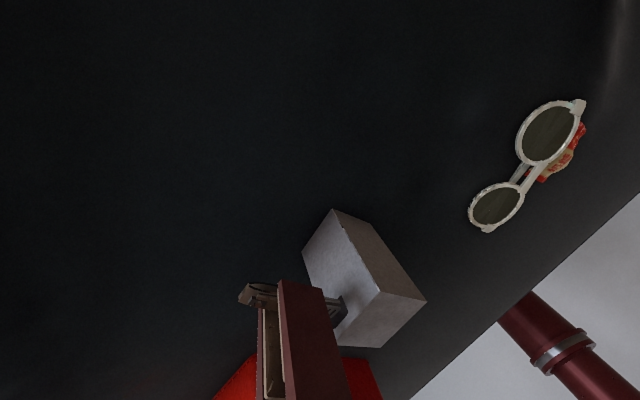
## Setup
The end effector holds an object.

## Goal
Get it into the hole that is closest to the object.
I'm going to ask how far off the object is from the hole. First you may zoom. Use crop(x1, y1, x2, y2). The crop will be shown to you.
crop(300, 260, 400, 360)
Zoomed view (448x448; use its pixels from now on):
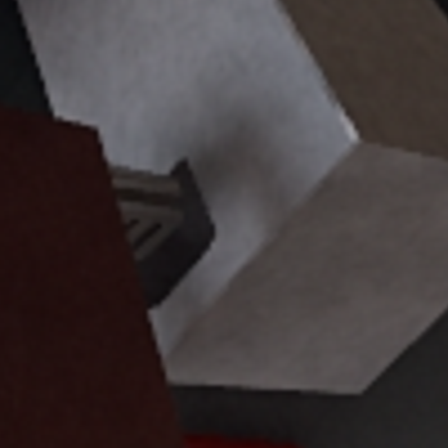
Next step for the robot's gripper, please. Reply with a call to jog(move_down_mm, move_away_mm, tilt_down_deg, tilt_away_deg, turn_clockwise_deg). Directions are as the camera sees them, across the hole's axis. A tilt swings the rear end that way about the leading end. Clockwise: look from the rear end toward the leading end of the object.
jog(1.6, 1.6, 0, 0, -6)
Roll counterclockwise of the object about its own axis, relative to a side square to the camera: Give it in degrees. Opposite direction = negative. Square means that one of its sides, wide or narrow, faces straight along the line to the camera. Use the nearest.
36
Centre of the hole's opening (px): (167, 233)
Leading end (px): (162, 219)
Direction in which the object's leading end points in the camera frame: [0.80, 0.33, 0.50]
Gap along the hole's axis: 2.5 mm
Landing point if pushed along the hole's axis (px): (177, 221)
